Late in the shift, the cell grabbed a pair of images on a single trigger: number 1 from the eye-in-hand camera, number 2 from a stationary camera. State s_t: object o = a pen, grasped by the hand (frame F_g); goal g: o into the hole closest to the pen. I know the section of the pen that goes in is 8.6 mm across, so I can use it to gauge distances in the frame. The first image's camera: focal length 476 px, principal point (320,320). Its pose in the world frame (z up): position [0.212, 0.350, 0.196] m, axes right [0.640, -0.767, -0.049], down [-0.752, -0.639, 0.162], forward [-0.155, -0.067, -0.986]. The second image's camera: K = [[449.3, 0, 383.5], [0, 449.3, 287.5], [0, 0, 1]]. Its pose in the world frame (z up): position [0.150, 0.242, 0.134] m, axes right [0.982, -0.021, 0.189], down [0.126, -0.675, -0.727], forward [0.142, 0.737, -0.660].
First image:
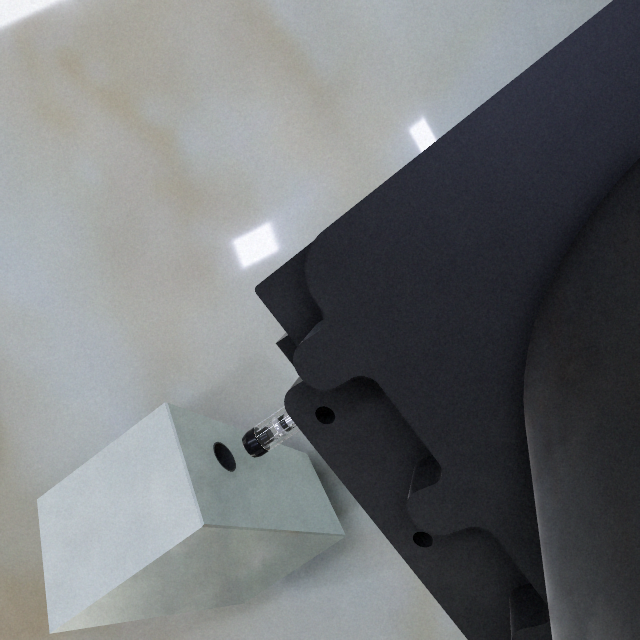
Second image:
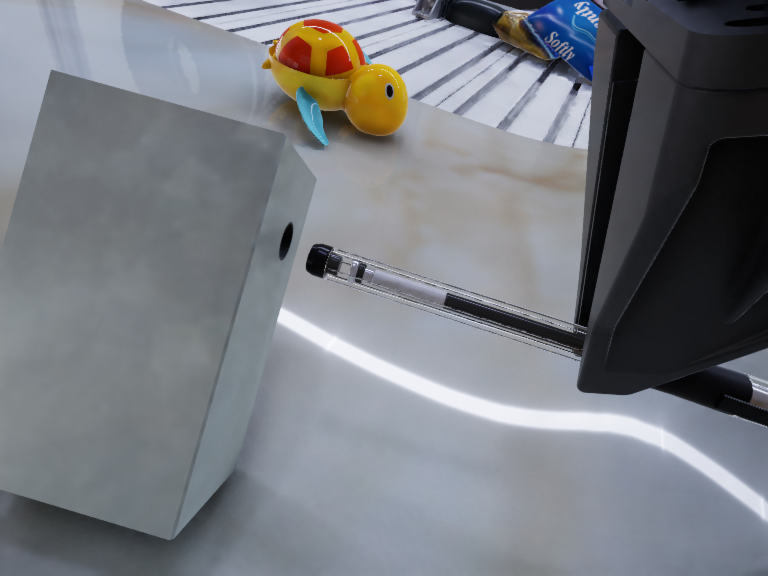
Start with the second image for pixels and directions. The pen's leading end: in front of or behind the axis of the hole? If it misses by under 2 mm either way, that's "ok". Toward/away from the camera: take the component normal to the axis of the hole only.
ok
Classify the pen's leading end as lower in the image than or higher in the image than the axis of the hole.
Lower
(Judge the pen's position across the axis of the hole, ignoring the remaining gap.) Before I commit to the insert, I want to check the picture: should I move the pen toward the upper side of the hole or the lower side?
Move it toward the upper side in the picture.
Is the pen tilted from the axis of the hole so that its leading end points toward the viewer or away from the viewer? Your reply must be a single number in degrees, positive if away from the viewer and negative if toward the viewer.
1
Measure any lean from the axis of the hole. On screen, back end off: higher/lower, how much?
Lower, 2°
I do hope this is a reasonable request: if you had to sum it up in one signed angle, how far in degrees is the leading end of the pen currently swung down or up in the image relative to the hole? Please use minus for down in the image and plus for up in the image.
+2°
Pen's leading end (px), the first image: (248,447)
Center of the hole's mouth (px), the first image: (224,456)
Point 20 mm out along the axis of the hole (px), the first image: (276,419)
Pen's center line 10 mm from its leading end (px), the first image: (275,429)
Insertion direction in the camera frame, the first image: [-0.79, 0.59, 0.14]
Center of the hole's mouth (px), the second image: (286,241)
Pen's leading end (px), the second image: (310,257)
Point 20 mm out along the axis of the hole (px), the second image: (360,262)
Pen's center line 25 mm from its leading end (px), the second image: (403,287)
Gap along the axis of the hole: 7 mm
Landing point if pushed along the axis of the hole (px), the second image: (283,249)
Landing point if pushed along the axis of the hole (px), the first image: (230,460)
